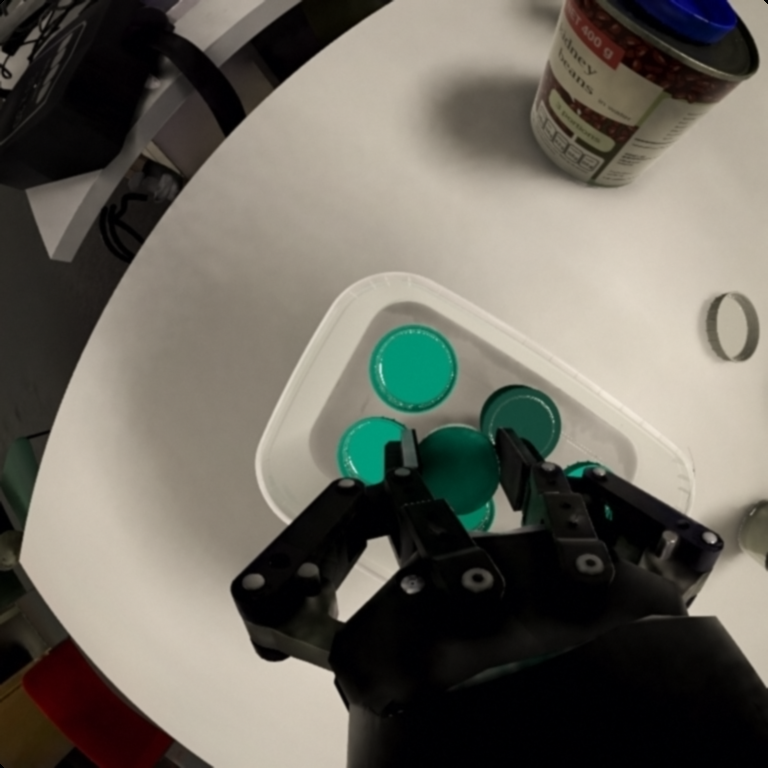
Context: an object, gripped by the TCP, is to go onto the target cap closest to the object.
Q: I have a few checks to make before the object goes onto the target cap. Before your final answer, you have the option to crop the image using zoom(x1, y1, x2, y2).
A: zoom(330, 320, 620, 610)
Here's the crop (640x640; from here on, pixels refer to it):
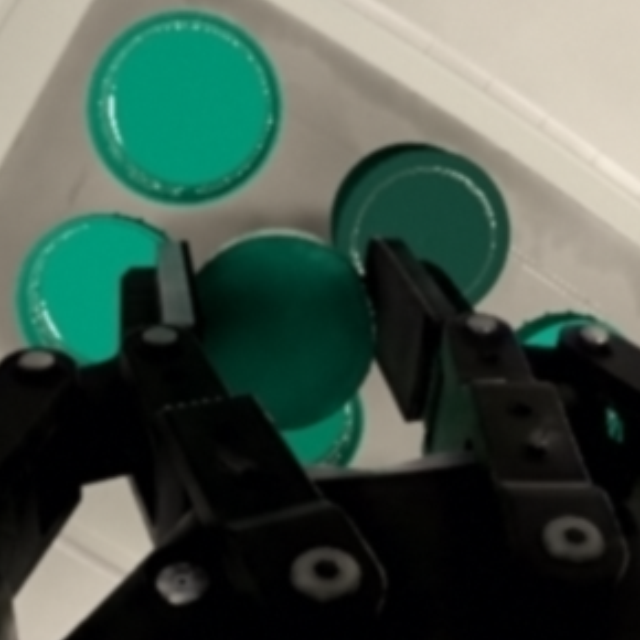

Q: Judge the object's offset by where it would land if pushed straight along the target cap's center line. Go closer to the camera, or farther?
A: Farther.

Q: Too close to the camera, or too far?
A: Too close.

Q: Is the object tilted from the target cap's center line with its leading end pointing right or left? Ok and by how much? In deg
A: Right, 1°

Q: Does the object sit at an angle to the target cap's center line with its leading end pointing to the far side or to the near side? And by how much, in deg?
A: Far side, 8°

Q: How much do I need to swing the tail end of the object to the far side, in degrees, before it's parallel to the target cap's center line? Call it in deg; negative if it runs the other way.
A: +8
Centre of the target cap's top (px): [274, 428]
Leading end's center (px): [276, 326]
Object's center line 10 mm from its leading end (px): [276, 336]
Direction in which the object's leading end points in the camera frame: [0.20, 0.04, 0.98]
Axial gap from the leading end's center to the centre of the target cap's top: 4.4 mm
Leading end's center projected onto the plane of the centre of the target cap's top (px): [276, 320]
